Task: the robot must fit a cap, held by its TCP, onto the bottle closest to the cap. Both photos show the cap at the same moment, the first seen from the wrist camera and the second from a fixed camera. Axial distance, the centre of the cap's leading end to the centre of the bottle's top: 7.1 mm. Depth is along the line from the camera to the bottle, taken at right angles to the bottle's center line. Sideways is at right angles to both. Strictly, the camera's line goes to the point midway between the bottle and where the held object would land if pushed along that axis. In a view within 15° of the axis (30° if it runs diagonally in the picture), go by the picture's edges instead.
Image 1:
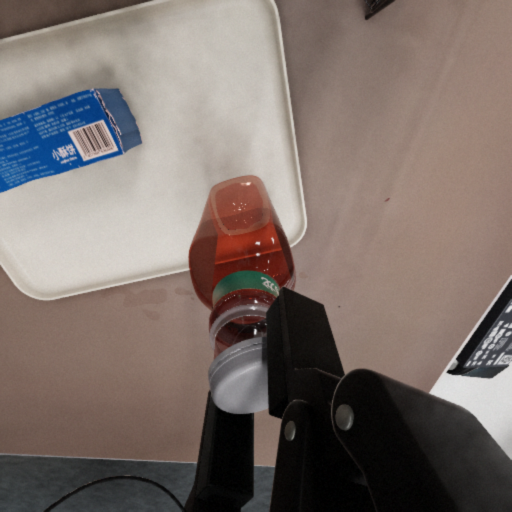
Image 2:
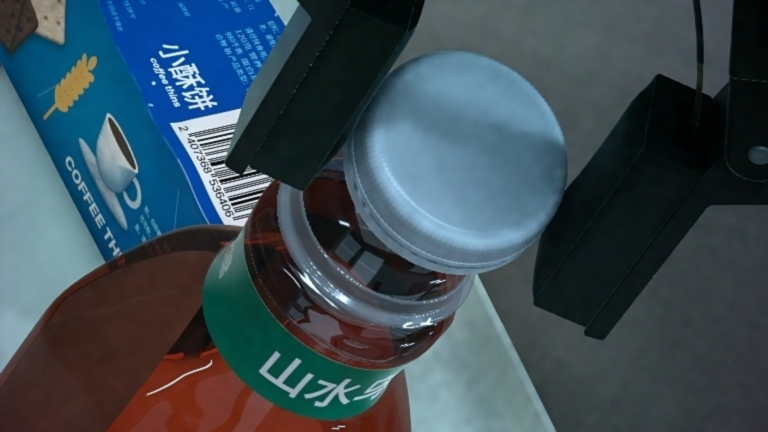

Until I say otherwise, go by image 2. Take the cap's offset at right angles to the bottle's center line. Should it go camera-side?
Yes.

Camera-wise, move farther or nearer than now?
Nearer

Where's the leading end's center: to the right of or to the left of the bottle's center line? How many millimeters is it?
right, 2.6 mm

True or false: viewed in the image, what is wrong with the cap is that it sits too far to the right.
True

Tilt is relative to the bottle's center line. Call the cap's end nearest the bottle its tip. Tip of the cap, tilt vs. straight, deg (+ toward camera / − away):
-14°

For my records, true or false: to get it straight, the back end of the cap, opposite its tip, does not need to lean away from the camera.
False

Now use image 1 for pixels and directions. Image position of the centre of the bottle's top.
(251, 359)

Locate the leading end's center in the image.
(252, 365)

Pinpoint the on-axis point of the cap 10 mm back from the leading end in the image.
(258, 386)

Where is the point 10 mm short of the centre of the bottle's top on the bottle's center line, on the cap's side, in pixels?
(252, 376)

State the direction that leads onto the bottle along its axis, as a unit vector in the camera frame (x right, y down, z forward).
[-0.07, -0.45, 0.89]

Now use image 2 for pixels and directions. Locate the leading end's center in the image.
(447, 171)

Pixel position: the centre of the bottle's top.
(413, 189)

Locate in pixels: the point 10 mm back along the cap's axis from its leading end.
(467, 150)

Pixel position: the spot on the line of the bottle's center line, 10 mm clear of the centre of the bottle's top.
(438, 159)

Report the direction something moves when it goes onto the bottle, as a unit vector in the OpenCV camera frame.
[-0.45, 0.53, 0.72]

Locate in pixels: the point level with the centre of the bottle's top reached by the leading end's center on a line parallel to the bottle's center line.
(429, 192)

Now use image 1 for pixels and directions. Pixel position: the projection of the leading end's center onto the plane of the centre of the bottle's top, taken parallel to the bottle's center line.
(251, 354)

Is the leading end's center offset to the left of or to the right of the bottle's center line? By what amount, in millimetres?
right, 0.5 mm

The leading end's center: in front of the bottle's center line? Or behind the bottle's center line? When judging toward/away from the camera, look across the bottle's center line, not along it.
in front

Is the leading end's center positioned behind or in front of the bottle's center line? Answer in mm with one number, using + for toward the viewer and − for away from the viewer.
+3.3
